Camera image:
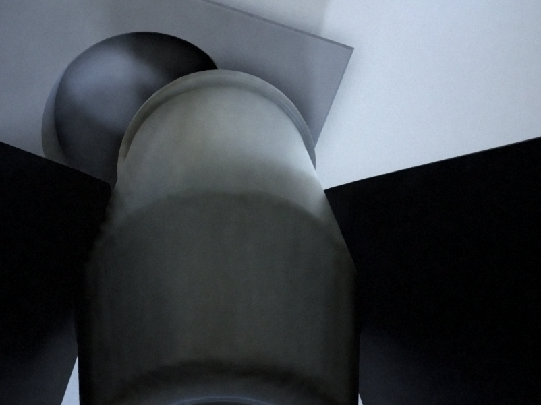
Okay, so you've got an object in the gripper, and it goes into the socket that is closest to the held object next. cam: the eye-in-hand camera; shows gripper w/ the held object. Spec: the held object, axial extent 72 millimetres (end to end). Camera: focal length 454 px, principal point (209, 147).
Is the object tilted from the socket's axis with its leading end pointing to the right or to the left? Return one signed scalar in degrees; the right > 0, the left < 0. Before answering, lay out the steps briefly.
Leading end at (216, 166)
50 mm back along its center line: (222, 312)
If it were straight, that would be at (276, 301)
The difference has a component of 54.8 px to the left
At about 7.38 px/mm, that's 54.8 / 7.38 = 7.4 mm
Its rear end leans asin(7.4 / 50) = 9° that way, so its leading end points to the right
=> 9

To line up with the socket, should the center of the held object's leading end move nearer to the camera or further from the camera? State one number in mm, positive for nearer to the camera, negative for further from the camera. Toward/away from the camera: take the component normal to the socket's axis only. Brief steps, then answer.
Leading end at (216, 166), socket at (145, 137)
Gap along the axis ≈ 3.9 mm
Pushed straight in, it lands at (213, 160)
Its miss has a component of 40.1 px further from the camera
Scale that way ≈ 3.89 px/mm
Offset = 40.1 / 3.89 = 10.3 mm
=> 10.3

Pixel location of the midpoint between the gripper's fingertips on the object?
(209, 208)

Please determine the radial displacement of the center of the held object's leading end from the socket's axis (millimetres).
17.7 mm
